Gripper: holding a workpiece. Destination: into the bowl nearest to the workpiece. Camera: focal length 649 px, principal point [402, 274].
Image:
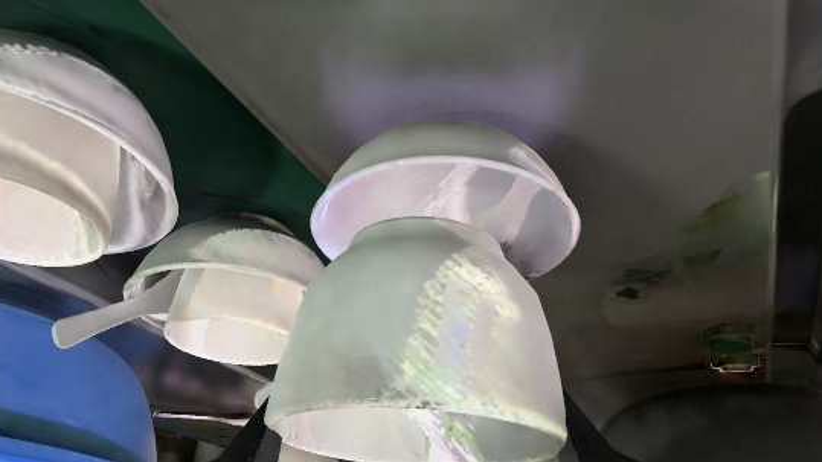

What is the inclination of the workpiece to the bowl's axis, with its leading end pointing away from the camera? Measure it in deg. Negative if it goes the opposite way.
-1
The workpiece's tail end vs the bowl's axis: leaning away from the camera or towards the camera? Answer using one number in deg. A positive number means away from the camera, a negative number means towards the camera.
1
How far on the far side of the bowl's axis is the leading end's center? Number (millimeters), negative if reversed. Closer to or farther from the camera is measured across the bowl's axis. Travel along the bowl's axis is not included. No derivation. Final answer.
-34
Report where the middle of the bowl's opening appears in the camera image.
[443, 239]
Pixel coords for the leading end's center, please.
[425, 255]
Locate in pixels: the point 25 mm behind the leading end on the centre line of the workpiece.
[420, 343]
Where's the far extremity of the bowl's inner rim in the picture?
[440, 292]
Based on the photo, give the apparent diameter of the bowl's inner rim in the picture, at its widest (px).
254
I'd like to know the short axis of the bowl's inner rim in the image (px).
127
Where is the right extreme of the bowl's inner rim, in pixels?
[570, 242]
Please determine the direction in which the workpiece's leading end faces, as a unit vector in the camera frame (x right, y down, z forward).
[0.07, -0.90, 0.43]
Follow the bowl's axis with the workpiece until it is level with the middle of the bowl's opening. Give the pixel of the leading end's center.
[428, 179]
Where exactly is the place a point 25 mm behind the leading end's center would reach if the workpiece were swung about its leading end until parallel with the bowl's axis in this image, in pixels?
[422, 342]
